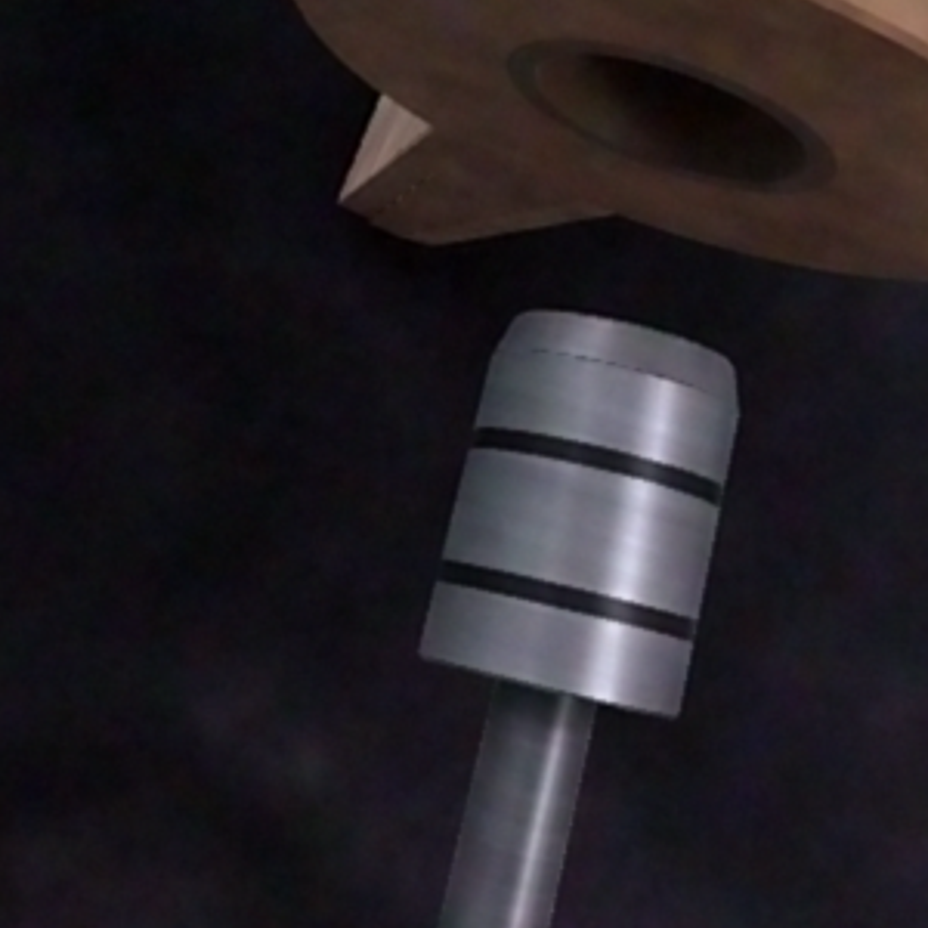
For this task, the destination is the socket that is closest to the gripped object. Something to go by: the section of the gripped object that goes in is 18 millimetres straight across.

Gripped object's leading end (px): [624, 342]
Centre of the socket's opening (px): [669, 120]
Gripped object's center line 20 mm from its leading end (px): [560, 627]
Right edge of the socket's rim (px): [806, 167]
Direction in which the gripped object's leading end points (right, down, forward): [0.22, -0.92, 0.32]
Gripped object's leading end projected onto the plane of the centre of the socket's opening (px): [689, 150]
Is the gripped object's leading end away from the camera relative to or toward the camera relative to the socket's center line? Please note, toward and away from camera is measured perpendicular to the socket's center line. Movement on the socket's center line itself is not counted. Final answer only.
Away
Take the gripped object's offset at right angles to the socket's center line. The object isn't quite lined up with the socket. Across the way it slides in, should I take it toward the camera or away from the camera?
toward
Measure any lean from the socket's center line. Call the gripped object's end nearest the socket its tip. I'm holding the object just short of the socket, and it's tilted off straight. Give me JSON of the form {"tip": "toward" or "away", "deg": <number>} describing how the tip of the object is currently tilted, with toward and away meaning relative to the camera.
{"tip": "toward", "deg": 2}
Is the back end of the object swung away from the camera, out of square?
Yes
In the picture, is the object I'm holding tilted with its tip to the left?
Yes
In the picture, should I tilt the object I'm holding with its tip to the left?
No
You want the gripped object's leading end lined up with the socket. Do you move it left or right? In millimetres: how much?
2 mm left
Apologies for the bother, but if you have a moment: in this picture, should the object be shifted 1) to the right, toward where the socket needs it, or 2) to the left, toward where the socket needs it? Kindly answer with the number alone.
2
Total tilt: 6 deg
